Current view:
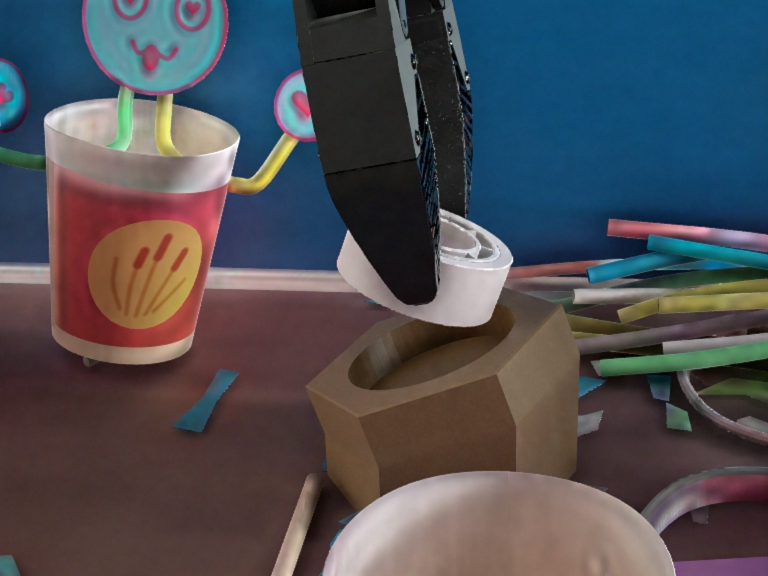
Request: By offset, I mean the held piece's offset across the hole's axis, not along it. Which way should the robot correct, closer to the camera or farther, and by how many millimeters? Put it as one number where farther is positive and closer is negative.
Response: +2.8 mm
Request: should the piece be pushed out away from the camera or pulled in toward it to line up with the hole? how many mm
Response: pushed out away from the camera, 2.8 mm
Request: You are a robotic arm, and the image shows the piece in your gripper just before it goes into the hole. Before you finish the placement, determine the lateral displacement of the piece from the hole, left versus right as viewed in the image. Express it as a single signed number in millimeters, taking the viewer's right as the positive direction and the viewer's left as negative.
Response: +1.7 mm
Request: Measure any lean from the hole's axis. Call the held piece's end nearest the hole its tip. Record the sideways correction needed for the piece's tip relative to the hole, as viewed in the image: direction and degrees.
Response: Right, 38.4°
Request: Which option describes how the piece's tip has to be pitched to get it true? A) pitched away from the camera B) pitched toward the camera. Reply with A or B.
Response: B
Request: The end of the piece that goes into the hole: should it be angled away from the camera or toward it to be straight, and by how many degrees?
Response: Toward the camera, 7.2°
